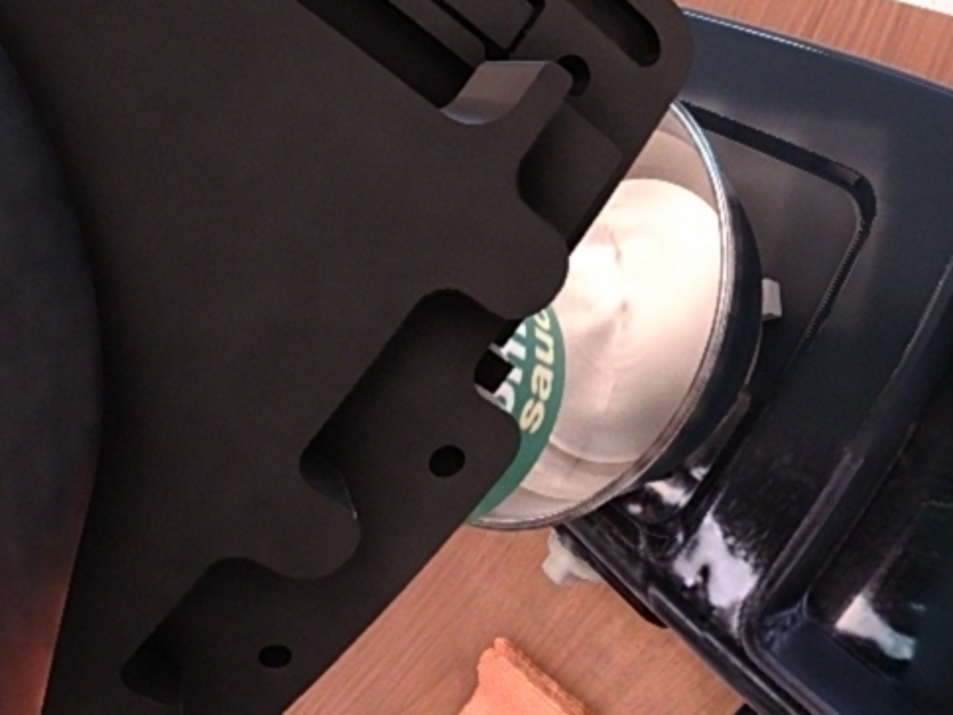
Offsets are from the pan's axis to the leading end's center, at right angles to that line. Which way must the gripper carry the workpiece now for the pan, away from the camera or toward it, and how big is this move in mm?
Away from the camera, 3 mm.

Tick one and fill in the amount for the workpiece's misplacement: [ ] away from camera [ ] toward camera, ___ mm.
Toward camera, 3 mm

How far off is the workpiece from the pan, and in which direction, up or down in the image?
29 mm down

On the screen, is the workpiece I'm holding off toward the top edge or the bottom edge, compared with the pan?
bottom

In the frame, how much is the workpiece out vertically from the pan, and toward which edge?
29 mm, toward the bottom edge

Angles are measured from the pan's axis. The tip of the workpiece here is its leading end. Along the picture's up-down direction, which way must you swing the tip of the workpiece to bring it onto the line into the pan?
Upward

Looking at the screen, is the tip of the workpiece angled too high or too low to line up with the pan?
Too low

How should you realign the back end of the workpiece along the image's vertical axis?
Tilt it down
